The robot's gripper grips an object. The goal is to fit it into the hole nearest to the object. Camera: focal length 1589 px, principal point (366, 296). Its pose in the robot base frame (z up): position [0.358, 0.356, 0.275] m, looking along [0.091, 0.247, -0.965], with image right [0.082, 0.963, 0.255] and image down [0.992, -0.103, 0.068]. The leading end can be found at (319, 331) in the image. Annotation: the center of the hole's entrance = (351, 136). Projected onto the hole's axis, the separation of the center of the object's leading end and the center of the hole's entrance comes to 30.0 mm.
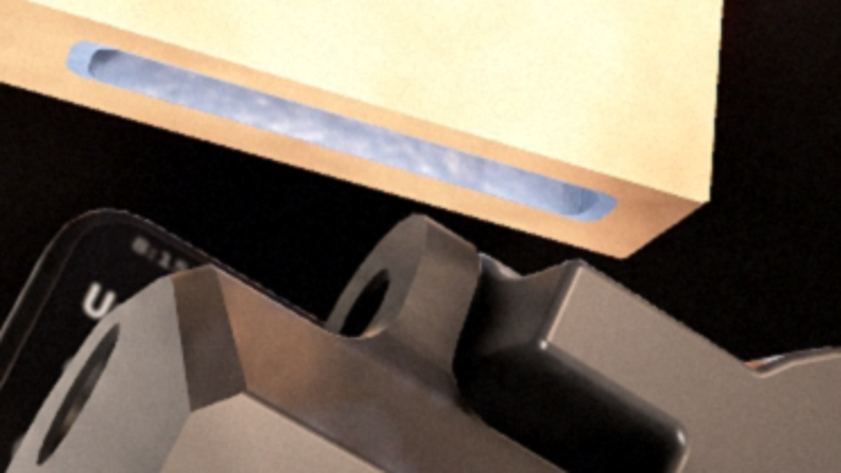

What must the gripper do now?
Swing the object's tail end 11 deg right and 10 deg away from the camera, pivoting on its leading end. Turn it 6 deg counterclockwise, as seen from its tail end. Then push it straight in.

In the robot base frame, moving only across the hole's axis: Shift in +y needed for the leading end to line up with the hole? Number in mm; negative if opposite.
0.0

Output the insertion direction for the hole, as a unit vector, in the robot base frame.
[-0.87, 0.32, -0.38]

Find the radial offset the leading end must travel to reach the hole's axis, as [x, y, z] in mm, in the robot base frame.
[-0.1, 0.0, 0.2]

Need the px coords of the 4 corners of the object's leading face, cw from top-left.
(117, 195), (531, 437), (501, 452), (97, 219)

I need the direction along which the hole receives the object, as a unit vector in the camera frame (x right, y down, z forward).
[0.14, -0.92, 0.37]

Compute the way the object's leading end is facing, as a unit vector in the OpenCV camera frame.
[0.31, -0.80, 0.52]

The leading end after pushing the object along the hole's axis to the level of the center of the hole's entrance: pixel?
(351, 137)

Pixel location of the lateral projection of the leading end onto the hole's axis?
(320, 330)

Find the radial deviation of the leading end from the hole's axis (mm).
0.2 mm
